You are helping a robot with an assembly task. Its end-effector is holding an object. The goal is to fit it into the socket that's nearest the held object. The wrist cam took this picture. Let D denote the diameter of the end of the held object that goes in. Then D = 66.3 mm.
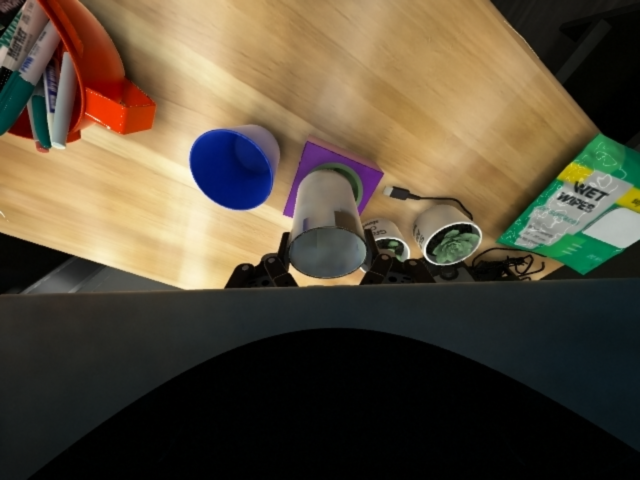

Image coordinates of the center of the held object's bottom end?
(324, 193)
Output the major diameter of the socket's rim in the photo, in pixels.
53 px
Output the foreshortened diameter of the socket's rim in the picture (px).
49 px
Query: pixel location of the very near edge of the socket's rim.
(329, 167)
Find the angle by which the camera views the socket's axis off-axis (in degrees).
23.8°
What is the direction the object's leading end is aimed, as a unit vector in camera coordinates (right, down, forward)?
[-0.01, -0.72, 0.70]
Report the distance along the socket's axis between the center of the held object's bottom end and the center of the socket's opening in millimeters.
Unclear from this far: roughly 6 to 34 mm. A closer look would help.
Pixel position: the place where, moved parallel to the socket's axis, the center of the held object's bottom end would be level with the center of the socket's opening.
(324, 190)
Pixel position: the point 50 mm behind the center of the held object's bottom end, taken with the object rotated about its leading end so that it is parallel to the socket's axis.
(325, 213)
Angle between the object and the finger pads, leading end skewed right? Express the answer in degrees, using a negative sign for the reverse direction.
-0.6
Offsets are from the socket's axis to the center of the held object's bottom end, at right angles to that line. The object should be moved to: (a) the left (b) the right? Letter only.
b
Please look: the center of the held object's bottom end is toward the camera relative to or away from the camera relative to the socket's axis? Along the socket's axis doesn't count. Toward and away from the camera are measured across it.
toward
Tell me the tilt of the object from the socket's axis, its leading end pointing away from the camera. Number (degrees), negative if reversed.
-9.7
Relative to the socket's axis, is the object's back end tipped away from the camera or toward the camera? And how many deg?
away, 9.7°
